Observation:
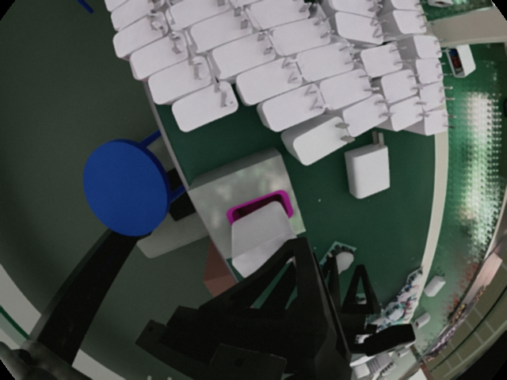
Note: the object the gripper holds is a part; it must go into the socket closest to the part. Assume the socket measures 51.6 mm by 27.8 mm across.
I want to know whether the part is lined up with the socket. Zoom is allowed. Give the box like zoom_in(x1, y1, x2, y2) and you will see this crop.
zoom_in(200, 160, 310, 270)
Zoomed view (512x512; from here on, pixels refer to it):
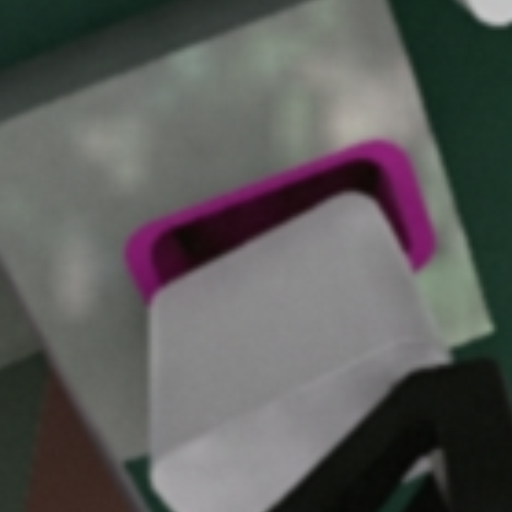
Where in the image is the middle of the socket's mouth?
[282, 251]
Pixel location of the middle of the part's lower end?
[281, 291]
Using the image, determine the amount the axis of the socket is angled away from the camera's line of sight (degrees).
29
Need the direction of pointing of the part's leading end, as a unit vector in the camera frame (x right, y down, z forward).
[-0.08, -0.38, 0.92]
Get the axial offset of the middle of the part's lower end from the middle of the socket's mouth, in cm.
0.72
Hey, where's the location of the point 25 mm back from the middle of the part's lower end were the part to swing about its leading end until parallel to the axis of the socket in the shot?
[295, 361]
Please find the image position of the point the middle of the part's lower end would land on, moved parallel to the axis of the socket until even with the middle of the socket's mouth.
[277, 273]
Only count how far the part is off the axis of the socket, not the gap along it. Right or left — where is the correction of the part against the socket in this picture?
Right
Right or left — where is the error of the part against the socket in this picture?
Left
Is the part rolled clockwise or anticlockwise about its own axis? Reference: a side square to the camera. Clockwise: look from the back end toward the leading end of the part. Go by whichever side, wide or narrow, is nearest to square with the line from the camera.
anticlockwise
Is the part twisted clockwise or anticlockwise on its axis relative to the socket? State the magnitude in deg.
8° anticlockwise
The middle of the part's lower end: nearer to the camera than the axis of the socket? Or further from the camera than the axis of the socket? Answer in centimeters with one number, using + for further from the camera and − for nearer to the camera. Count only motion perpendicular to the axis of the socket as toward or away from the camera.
0.51
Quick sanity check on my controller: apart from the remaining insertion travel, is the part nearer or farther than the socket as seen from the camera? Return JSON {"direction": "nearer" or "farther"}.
{"direction": "farther"}
